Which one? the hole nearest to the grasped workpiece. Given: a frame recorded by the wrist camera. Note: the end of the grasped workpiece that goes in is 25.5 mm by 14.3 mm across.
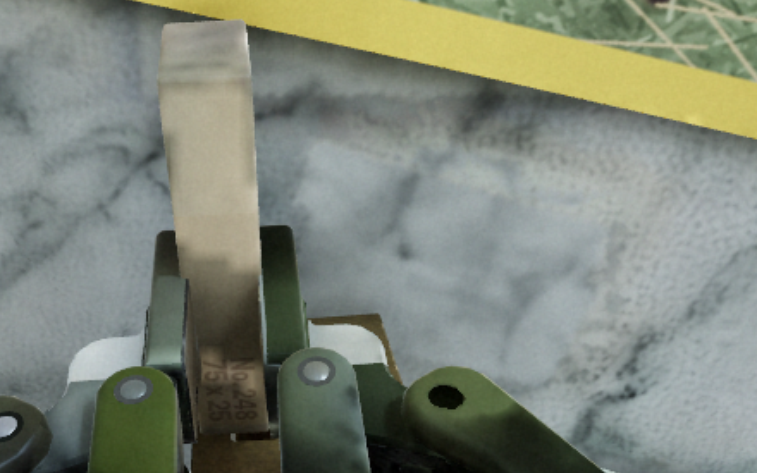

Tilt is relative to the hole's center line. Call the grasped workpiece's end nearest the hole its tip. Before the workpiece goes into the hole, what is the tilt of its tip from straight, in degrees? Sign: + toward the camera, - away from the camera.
-8°
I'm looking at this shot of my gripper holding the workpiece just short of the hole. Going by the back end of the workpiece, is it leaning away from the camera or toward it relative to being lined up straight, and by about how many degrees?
Toward the camera, 8°
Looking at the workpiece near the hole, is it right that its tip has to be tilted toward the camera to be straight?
Yes
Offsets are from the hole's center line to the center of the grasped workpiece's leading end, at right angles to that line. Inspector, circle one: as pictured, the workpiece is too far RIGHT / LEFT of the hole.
Left
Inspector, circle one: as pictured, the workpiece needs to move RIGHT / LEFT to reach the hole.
Right
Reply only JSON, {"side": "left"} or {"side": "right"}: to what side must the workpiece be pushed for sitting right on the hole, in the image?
{"side": "right"}
